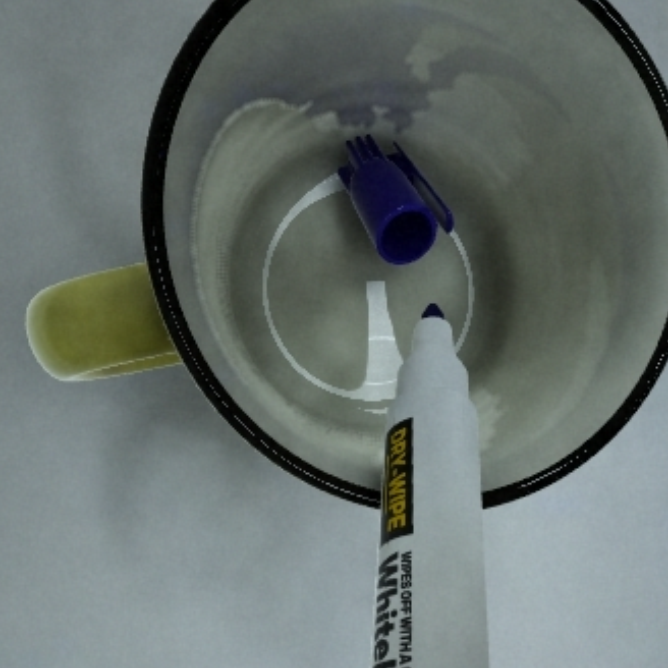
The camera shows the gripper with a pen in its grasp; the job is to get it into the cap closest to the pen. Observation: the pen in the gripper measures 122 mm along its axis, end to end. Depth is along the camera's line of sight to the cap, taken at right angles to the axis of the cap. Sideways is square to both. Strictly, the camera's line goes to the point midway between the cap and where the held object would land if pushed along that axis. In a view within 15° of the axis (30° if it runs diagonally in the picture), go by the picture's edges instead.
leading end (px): (432, 305)
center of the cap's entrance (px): (407, 236)
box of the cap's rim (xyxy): [381, 210, 432, 260]
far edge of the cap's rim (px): (418, 255)
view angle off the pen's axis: 39 deg
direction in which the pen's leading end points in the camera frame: [0.05, -0.81, 0.59]
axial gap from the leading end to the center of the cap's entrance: 34.6 mm
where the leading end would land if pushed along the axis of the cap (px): (378, 213)
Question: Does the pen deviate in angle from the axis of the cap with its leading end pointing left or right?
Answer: right
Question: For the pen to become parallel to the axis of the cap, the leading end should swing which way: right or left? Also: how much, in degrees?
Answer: left, 19 deg
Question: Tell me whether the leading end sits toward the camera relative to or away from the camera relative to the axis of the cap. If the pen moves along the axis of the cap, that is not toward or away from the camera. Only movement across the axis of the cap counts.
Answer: toward
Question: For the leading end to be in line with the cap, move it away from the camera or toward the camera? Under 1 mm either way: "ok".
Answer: away
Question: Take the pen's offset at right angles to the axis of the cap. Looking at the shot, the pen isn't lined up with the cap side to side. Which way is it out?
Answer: Left
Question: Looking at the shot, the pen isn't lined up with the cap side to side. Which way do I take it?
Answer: Right
